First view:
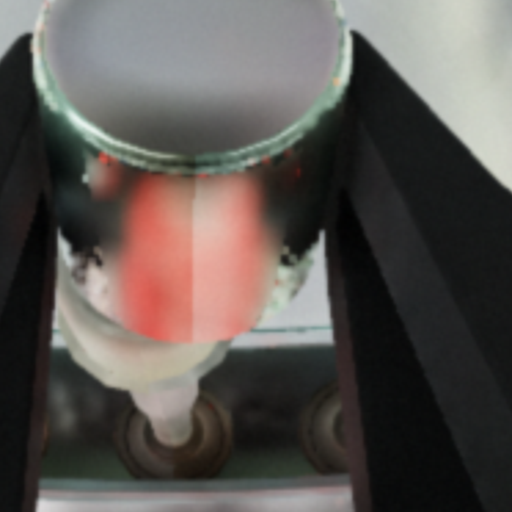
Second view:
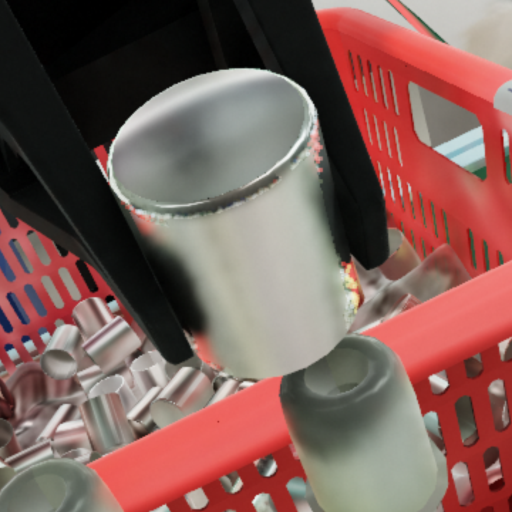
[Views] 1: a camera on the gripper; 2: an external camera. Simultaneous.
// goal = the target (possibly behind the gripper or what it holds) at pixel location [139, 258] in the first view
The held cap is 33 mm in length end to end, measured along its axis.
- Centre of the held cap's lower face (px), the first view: (190, 229)
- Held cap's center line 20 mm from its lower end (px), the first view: (191, 118)
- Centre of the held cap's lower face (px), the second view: (269, 304)
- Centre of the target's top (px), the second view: (335, 367)
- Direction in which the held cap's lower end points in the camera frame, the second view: [0.30, 0.63, 0.72]
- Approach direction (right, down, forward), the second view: [0.36, 0.77, 0.53]
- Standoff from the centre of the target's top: 15.5 mm
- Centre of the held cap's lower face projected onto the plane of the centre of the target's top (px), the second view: (300, 381)
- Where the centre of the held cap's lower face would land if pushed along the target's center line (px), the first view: (190, 263)

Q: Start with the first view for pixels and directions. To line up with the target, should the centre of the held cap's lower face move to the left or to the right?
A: Left

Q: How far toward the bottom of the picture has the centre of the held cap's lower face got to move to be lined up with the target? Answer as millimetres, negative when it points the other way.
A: -0.5

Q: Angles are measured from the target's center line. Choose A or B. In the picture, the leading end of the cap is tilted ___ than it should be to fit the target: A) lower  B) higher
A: A

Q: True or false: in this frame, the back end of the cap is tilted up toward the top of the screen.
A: True

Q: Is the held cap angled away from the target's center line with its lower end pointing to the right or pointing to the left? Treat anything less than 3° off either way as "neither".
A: neither
